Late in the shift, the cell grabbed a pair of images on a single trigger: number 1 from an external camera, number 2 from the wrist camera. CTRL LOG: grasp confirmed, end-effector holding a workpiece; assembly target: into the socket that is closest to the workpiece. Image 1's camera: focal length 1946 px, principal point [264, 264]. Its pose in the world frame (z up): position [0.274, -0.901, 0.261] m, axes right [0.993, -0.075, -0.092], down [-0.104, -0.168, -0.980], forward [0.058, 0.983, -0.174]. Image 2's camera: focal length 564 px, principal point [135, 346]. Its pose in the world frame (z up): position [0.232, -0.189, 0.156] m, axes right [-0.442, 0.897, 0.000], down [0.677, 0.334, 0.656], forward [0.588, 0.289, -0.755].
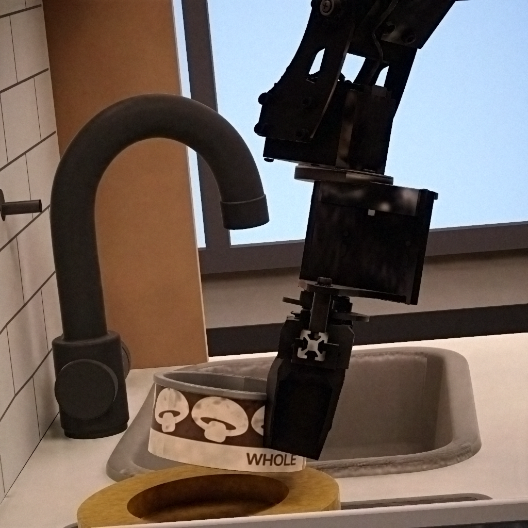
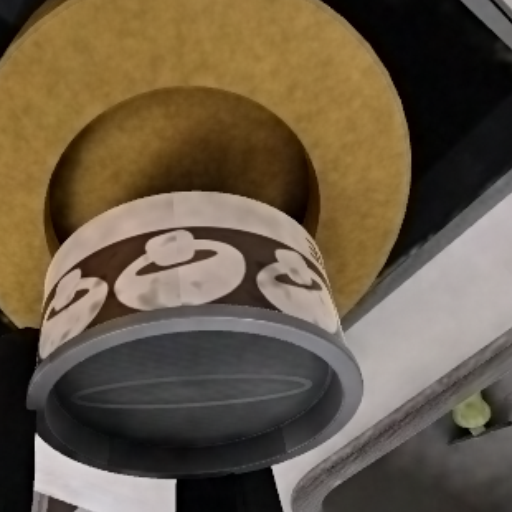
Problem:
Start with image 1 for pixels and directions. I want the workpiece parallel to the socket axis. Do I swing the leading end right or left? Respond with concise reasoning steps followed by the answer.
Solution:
Leading end at [226, 458]
30 mm back along its center line: [235, 384]
If it were straight, that would be at [219, 386]
The difference has a component of 15.8 px right
At about 2.5 px/mm, that's 15.8 / 2.5 = 6.3 mm
Its back end leans asin(6.3 / 30) = 12° that way, so its leading end points left
Answer: right
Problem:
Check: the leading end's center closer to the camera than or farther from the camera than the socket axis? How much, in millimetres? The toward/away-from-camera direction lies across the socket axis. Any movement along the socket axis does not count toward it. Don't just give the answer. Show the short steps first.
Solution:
Image 1: leading end at [226, 458], socket at [207, 497]
Image 2: leading end at [182, 299], socket at [180, 230]
Let g be the gap along the axis, d the offset away from image 1's camera, and s the offset to the right in image 1
s ≈ 9.0 mm
In image 1 it looks 14.6 mm out along the axis: 0.96 g + 0.29 d = 14.6
In image 2 it looks -1.5 mm across the axis (right is positive): 0.8 d - 0.6 s = -1.5
Solving: g = 13.7 mm, d = 4.9 mm
Answer: 4.9 mm farther
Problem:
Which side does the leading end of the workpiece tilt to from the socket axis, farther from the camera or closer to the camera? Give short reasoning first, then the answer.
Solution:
If it were straight, the workpiece would be seen about 74° from end-on
It's seen about 82° from end-on
Its back end leans 82 - 74 = 8° farther from the camera, so its leading end points closer to the camera
Answer: closer
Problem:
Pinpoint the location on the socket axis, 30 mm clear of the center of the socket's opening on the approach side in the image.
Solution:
[200, 425]
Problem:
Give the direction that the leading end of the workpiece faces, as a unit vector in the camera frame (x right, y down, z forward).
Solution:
[-0.11, 0.99, 0.04]
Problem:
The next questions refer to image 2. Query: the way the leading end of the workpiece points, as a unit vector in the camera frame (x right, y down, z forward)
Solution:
[-0.01, -0.82, 0.57]
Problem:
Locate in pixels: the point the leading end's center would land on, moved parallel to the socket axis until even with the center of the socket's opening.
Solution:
[179, 266]
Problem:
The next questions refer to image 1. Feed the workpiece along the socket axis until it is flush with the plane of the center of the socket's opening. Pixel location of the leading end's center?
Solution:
[229, 492]
